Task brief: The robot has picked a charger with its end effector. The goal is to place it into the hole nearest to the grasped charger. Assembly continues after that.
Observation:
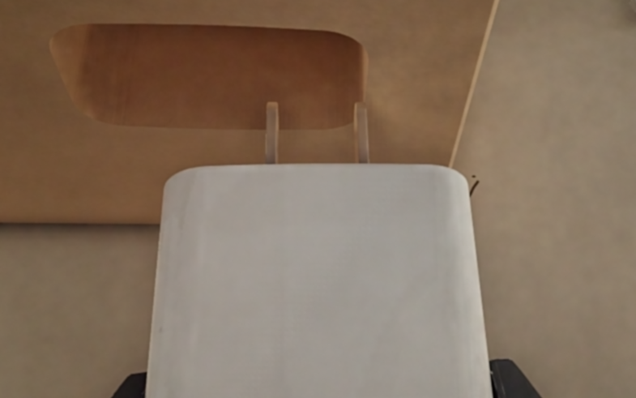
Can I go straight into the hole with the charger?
No. Shift the charger 14.5 mm left and 3.2 mm to the near side. Then guide it straight in.
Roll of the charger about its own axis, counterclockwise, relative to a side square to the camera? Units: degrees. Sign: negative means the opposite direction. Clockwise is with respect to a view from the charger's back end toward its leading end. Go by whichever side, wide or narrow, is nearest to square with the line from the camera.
-1
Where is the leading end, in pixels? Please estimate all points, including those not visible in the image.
[316, 107]
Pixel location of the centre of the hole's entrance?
[216, 81]
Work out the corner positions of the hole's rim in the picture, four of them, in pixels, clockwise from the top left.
[36, 20], [371, 29], [362, 131], [83, 126]
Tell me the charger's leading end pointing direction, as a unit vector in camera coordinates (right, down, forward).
[-0.06, -0.85, 0.52]
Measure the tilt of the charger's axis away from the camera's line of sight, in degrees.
56°
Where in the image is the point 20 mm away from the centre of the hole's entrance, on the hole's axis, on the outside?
[204, 209]
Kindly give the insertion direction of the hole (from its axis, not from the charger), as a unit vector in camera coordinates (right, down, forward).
[-0.03, -0.87, 0.50]
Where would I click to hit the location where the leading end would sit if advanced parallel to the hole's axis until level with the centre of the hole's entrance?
[316, 100]
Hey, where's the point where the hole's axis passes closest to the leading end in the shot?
[215, 89]
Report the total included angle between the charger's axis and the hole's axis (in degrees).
3°
